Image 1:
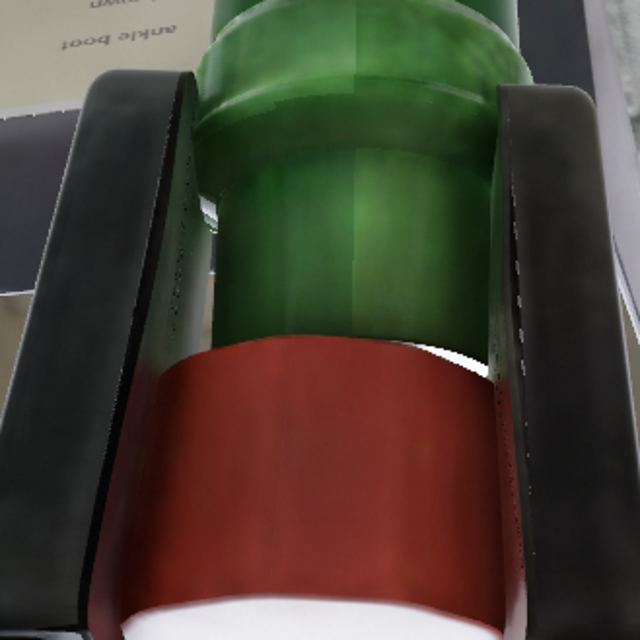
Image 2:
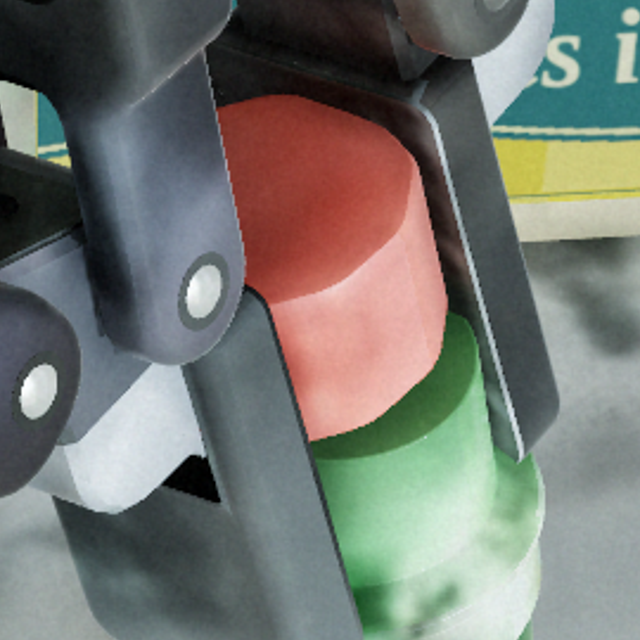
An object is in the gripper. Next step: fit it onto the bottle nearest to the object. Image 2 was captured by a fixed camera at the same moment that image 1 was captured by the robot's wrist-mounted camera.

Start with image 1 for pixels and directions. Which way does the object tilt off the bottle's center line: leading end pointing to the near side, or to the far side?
far side
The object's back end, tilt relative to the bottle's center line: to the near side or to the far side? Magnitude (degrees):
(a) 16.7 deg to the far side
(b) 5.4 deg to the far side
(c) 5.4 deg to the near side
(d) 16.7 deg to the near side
c
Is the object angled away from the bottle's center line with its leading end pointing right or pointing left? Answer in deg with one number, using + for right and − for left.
0.7
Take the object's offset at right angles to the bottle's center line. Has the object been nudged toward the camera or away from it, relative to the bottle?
Toward it
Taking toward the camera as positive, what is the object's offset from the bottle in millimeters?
3.0 mm
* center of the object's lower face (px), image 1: (327, 413)
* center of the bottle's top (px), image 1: (357, 391)
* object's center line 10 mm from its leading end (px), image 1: (319, 574)
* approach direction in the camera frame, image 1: [0.00, -0.82, 0.57]
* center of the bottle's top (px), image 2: (341, 362)
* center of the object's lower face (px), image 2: (291, 340)
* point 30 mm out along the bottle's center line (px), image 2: (311, 72)
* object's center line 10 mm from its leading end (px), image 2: (269, 241)
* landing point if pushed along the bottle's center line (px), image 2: (293, 363)
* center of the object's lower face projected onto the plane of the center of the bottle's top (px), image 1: (329, 376)
